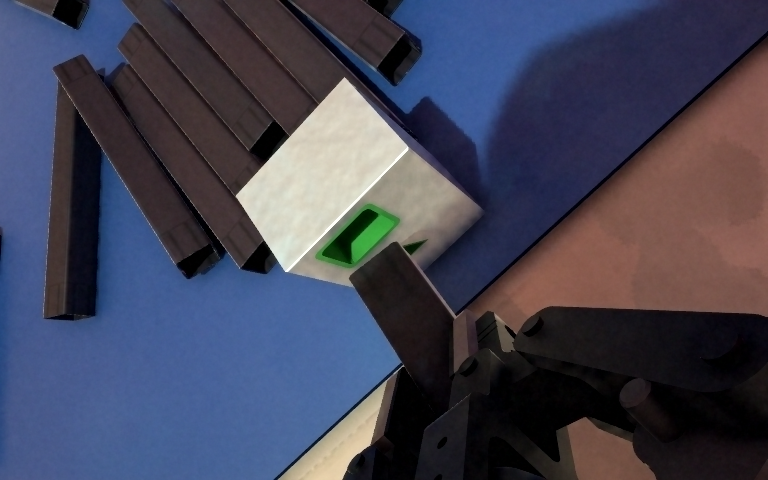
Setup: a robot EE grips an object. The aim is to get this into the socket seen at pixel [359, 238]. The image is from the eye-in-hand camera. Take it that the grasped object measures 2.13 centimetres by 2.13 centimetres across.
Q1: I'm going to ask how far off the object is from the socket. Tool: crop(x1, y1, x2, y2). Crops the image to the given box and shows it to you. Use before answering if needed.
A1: crop(270, 160, 490, 380)
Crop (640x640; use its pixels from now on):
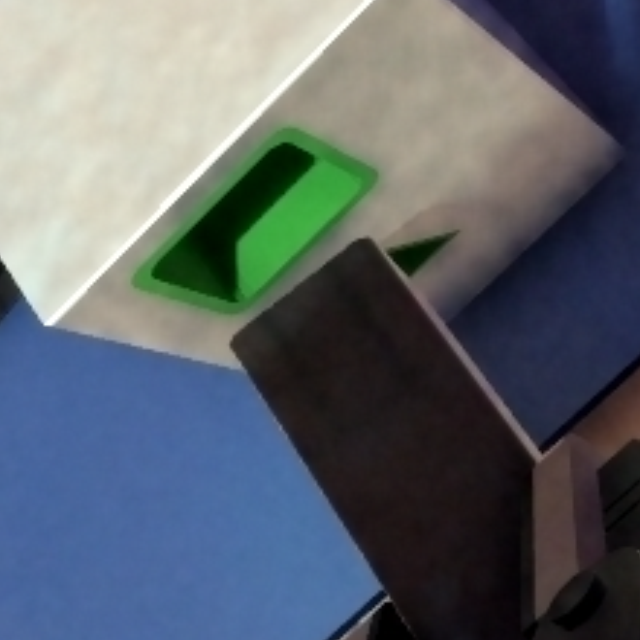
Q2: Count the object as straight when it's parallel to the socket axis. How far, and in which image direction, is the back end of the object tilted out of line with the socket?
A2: 2° to the left
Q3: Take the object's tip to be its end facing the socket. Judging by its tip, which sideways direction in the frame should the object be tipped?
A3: Left
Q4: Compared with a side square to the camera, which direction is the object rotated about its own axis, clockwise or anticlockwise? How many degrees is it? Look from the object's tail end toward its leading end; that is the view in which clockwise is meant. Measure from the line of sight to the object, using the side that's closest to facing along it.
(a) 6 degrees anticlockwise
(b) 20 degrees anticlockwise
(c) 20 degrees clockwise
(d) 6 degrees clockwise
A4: a
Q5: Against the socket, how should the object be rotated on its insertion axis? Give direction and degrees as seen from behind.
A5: Anticlockwise 10°
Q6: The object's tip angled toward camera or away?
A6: away
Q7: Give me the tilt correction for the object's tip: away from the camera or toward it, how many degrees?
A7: Toward the camera, 6°
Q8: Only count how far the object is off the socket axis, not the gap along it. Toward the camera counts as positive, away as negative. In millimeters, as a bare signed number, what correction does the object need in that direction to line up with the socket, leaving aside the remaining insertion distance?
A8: 13
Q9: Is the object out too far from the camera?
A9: Yes
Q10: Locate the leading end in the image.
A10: (327, 317)
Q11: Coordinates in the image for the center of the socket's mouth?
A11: (260, 227)
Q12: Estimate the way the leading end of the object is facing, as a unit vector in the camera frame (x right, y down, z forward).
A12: [-0.50, -0.69, 0.53]
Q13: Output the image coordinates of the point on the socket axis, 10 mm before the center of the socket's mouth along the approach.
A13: (307, 288)
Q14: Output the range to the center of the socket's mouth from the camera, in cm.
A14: 18.5 cm
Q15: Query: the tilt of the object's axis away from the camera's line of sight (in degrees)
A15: 61 degrees
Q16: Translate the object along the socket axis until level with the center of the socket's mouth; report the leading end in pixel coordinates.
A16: (288, 265)
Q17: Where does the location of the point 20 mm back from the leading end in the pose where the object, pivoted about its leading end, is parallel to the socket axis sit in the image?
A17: (422, 441)
